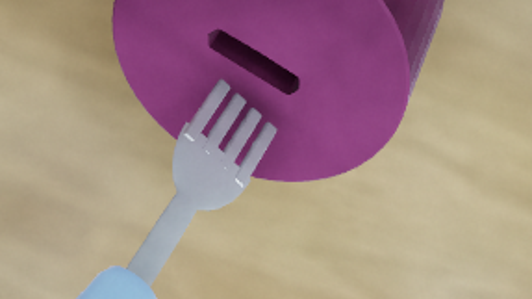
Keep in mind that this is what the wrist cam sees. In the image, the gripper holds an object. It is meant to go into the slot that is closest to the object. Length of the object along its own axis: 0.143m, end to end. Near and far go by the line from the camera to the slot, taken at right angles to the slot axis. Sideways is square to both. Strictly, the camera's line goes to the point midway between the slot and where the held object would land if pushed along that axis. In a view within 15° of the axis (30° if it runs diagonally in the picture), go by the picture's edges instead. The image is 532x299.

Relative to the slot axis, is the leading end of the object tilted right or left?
right
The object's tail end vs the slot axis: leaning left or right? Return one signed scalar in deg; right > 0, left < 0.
-2
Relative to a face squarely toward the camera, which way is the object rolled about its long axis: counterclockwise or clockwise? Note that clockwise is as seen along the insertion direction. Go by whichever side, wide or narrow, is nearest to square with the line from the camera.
clockwise
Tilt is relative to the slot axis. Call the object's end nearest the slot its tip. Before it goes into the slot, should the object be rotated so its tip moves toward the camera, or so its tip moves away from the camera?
It should be rotated so its tip moves away from the camera.
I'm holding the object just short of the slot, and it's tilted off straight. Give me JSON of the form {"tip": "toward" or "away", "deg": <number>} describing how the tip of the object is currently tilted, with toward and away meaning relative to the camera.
{"tip": "toward", "deg": 5}
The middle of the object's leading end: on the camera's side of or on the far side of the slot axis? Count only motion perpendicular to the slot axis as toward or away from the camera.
far side
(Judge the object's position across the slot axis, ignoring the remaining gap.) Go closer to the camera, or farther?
Closer.
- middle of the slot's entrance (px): (253, 61)
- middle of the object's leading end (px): (248, 104)
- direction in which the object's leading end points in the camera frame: [0.43, -0.60, 0.67]
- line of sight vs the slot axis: 40°
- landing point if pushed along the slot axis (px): (252, 98)
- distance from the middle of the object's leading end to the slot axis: 10.3 mm
